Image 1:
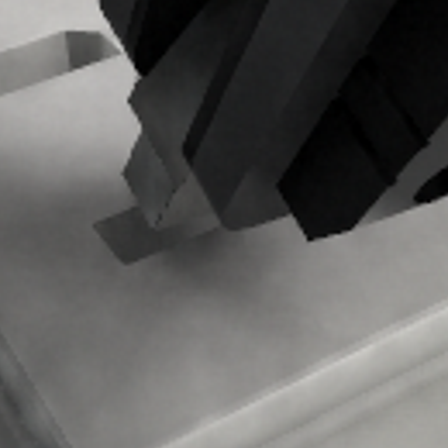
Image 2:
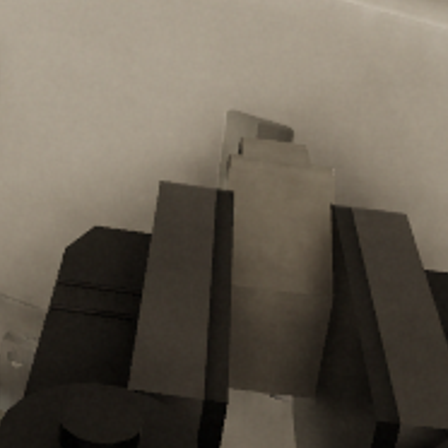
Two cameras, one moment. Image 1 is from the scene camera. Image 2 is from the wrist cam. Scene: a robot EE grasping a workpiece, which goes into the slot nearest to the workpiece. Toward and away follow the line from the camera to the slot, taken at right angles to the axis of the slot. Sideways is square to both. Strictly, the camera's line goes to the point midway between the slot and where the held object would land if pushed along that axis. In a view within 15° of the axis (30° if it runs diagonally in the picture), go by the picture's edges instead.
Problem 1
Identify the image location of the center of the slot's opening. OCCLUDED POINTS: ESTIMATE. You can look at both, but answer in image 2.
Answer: (248, 199)
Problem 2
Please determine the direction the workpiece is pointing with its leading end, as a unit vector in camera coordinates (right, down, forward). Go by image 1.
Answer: [-0.25, 0.46, 0.85]
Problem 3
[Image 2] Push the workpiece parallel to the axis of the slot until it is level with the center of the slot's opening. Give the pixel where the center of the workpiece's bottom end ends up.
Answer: (282, 199)
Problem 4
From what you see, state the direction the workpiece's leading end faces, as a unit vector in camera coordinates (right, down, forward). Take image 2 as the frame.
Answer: [-0.02, -0.33, 0.94]
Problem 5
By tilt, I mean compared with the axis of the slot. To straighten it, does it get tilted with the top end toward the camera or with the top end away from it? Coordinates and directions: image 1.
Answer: Top away
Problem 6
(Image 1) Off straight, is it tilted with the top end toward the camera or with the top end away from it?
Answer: Top toward
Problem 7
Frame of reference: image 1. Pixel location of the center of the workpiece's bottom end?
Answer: (218, 178)
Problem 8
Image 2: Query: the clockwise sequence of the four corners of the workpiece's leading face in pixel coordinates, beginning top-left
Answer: (240, 136), (307, 145), (279, 309), (214, 301)
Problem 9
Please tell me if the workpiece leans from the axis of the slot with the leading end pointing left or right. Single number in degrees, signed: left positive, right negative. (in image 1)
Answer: 20
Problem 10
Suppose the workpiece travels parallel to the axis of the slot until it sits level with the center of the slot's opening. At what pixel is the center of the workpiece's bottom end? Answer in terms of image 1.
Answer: (218, 224)
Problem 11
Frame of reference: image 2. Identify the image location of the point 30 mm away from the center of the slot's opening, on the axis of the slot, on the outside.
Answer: (113, 343)
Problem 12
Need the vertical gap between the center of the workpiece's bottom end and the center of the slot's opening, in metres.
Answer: 0.006
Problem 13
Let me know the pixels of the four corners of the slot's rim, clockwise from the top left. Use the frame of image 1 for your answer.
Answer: (90, 223), (248, 159), (288, 195), (124, 265)
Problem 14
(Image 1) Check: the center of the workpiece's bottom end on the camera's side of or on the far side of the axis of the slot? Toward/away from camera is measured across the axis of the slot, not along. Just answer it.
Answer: Camera's side
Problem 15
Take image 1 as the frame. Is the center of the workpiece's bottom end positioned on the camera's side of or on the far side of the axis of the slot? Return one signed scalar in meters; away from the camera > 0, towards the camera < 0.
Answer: -0.003
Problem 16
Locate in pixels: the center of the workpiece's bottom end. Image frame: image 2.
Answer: (260, 224)
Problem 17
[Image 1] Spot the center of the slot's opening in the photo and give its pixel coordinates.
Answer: (189, 209)
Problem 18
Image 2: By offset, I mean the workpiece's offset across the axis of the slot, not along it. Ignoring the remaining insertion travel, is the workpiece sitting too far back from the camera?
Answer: No.
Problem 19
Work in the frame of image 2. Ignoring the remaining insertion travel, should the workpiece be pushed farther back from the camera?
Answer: Yes.
